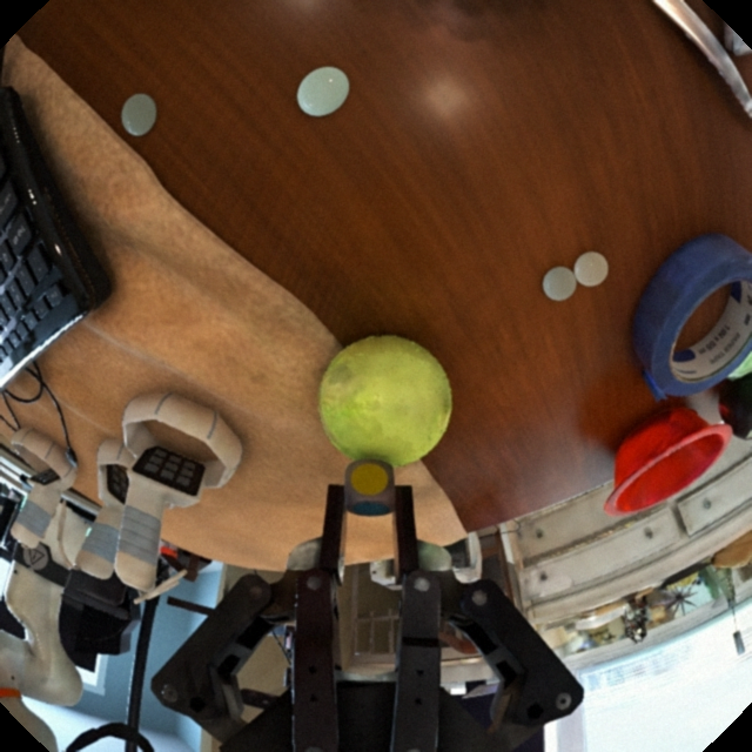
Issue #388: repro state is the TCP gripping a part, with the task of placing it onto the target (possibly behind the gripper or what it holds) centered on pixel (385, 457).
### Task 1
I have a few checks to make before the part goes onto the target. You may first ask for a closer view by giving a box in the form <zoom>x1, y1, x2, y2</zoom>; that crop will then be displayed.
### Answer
<zoom>310, 400, 440, 530</zoom>
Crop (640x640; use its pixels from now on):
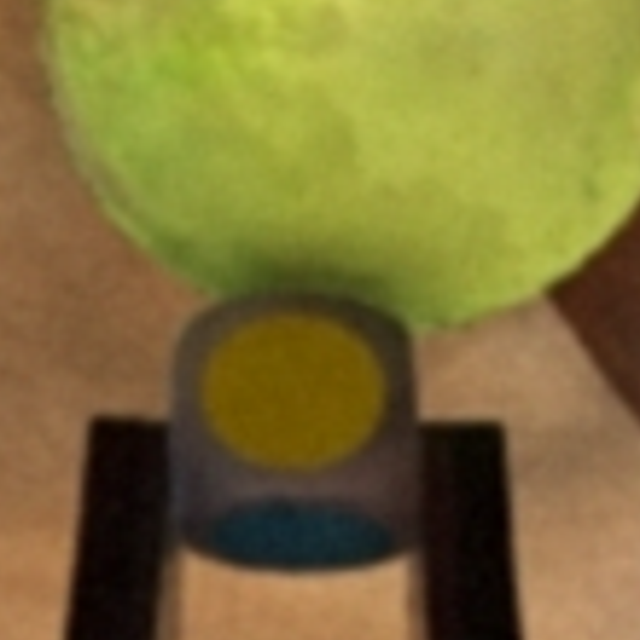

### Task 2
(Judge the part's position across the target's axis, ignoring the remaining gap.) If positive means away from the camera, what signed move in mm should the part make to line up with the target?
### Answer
-4 mm

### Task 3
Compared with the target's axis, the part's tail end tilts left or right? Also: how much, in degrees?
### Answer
0 deg

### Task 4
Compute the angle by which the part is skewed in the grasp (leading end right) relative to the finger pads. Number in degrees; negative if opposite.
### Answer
-1
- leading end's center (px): (296, 339)
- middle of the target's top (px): (373, 284)
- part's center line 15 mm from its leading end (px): (295, 494)
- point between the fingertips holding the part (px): (298, 476)
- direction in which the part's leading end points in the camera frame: [0.00, -0.73, 0.69]
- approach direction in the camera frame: [0.00, -0.69, 0.73]
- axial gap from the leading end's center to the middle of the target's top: 3 mm
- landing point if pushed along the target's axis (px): (296, 310)
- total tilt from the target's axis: 3 deg
